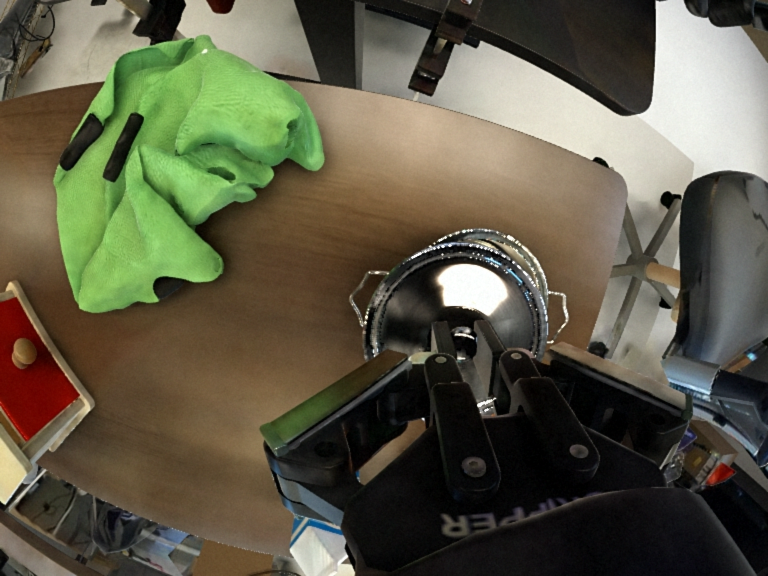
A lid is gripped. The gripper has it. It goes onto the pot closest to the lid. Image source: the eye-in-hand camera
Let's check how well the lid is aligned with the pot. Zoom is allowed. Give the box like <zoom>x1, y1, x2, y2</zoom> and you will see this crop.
<zoom>260, 60, 660, 460</zoom>
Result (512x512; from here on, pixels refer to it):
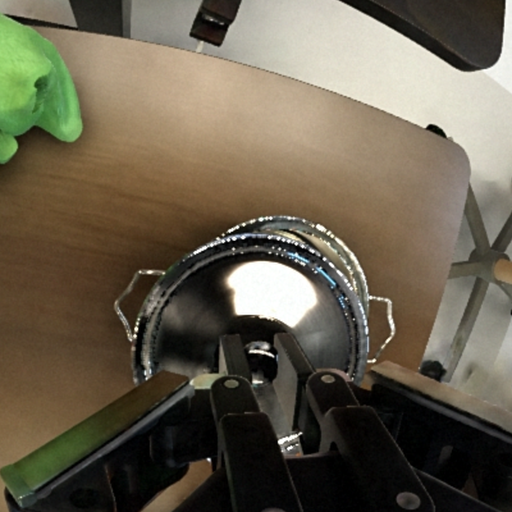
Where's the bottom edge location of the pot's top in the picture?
(266, 420)
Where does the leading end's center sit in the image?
(253, 356)
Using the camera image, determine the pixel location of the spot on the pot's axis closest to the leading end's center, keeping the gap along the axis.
(295, 344)
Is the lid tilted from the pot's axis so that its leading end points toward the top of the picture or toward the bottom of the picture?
Down
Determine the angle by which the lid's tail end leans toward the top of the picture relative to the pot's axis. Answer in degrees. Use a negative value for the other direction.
7
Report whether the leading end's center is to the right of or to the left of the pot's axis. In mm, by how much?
18 mm left
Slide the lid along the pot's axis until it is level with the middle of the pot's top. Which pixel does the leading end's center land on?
(238, 335)
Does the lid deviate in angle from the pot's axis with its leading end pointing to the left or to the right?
Right
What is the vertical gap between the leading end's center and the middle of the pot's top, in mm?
25
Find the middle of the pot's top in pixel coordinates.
(276, 325)
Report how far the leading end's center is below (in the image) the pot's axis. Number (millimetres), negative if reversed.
4
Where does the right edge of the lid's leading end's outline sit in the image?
(352, 353)
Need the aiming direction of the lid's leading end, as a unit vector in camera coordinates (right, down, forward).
[0.05, -0.13, 0.99]
